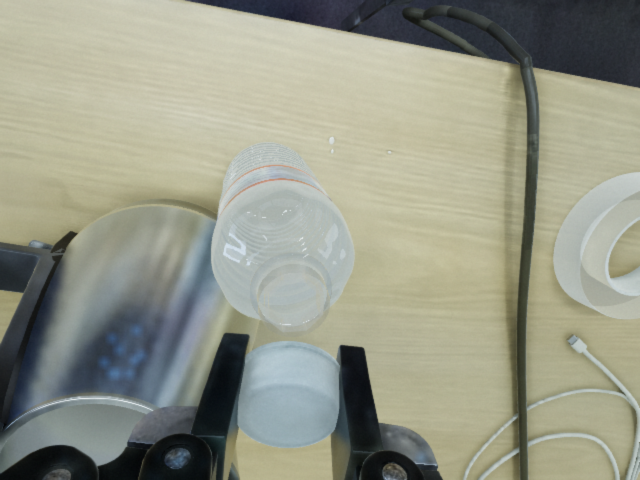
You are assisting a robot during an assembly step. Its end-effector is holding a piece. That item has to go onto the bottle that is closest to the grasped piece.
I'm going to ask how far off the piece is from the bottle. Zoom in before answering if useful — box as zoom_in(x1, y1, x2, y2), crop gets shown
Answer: zoom_in(180, 210, 450, 480)
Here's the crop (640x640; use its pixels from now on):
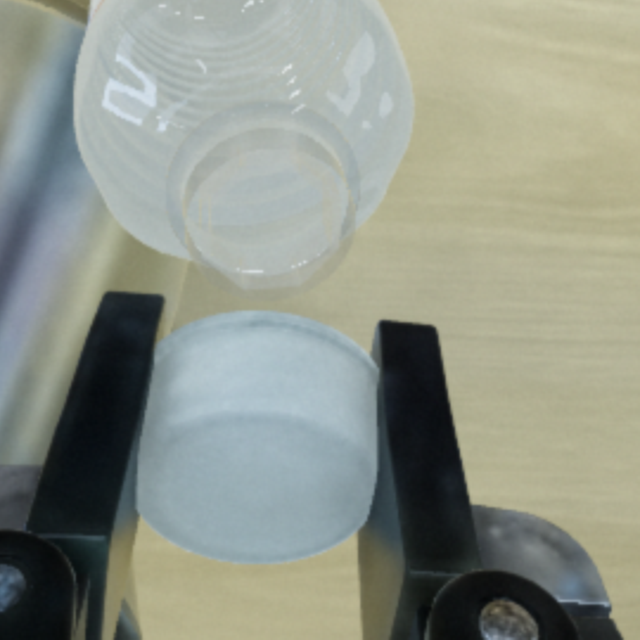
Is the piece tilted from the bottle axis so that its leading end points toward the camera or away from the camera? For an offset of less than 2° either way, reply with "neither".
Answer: toward
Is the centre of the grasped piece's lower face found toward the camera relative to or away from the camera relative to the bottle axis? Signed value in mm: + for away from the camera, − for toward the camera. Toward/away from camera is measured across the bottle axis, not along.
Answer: 1.1
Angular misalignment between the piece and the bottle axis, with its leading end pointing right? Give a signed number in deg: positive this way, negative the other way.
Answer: 10
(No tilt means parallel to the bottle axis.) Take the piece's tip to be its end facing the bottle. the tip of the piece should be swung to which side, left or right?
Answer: left
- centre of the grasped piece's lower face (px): (260, 400)
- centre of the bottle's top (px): (271, 227)
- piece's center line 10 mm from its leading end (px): (254, 476)
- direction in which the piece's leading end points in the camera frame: [0.00, -0.53, 0.85]
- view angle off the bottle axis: 29°
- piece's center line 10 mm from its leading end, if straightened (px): (268, 461)
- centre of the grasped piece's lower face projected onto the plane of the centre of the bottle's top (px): (236, 241)
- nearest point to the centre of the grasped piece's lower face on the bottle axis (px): (305, 383)
